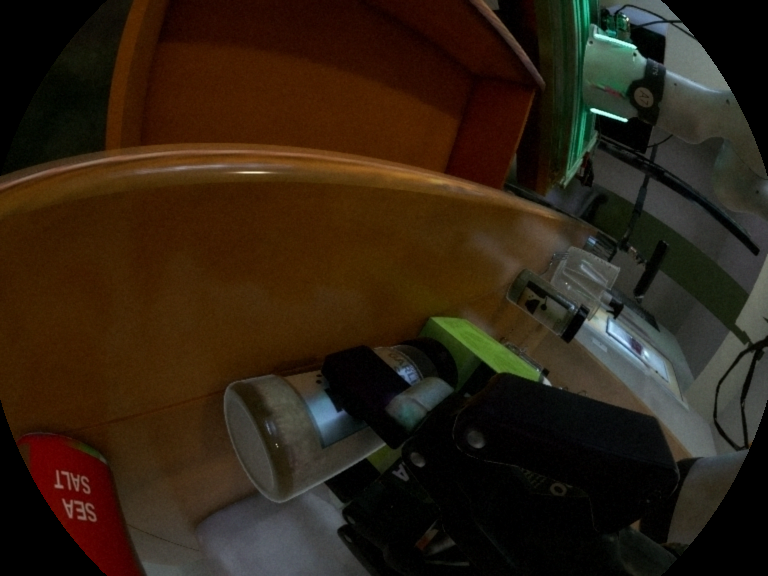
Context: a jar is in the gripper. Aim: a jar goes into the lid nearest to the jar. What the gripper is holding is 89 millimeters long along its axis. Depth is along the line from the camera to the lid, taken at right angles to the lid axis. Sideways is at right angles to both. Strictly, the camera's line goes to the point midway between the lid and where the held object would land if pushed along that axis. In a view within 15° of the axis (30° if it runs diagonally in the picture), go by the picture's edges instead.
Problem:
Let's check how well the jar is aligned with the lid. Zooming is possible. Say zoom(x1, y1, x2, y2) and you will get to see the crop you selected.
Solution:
zoom(130, 190, 510, 570)
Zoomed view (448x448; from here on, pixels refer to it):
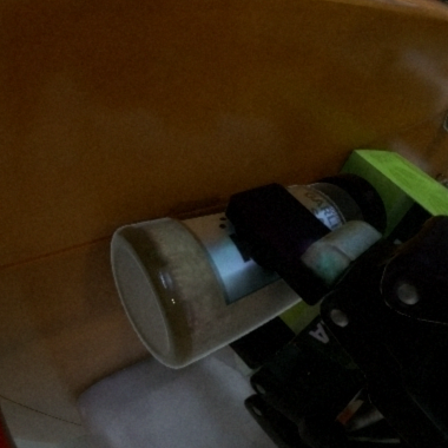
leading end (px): (326, 225)
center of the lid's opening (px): (336, 220)
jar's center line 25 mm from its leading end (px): (290, 242)
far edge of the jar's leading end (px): (298, 238)
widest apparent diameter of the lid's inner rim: 83 px
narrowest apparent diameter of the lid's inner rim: 62 px
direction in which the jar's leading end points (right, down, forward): [0.63, -0.02, 0.77]
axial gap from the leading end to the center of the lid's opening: 17 mm
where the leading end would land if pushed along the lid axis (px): (348, 214)
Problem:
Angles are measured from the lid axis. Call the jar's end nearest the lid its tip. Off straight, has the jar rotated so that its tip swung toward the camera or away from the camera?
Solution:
Away from the camera
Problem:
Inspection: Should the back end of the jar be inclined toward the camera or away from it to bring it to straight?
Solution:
The back end should be inclined 6° away from the camera.
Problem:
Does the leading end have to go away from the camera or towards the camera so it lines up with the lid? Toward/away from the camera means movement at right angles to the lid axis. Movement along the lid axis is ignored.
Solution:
away
